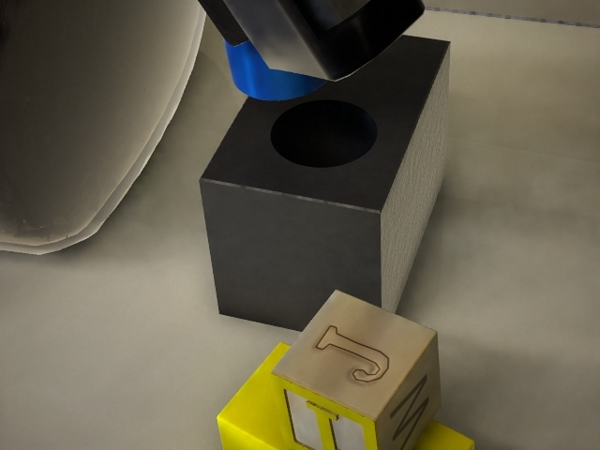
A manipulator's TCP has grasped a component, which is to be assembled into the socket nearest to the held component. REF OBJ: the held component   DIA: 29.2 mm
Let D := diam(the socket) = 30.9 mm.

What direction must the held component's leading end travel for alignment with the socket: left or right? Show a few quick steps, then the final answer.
Leading end at (284, 69), socket at (323, 132)
Gap along the axis ≈ 21.2 mm
Pushed straight in, it lands at (288, 129)
Its miss has a component of 34.6 px left
Scale that way ≈ 3.46 px/mm
Offset = 34.6 / 3.46 = 10.0 mm
Answer: Right

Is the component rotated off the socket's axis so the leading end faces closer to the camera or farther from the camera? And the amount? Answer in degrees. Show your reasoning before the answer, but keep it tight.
If it were straight, the component would be seen about 54° from end-on
It's seen about 55° from end-on
Its top leans 55 - 54 = 1° farther from the camera, so its leading end points closer to the camera
Answer: Closer, 1°

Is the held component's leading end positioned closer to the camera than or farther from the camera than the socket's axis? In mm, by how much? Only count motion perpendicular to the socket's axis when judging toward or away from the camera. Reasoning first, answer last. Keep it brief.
Leading end at (284, 69), socket at (323, 132)
Gap along the axis ≈ 21.2 mm
Pushed straight in, it lands at (288, 129)
Its miss has a component of 5.9 px farther from the camera
Scale that way ≈ 2.18 px/mm
Offset = 5.9 / 2.18 = 2.7 mm
Answer: Farther, 2.7 mm

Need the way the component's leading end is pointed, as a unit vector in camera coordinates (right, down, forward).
[0.14, 0.72, 0.68]

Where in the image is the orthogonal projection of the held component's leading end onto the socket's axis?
(320, 72)
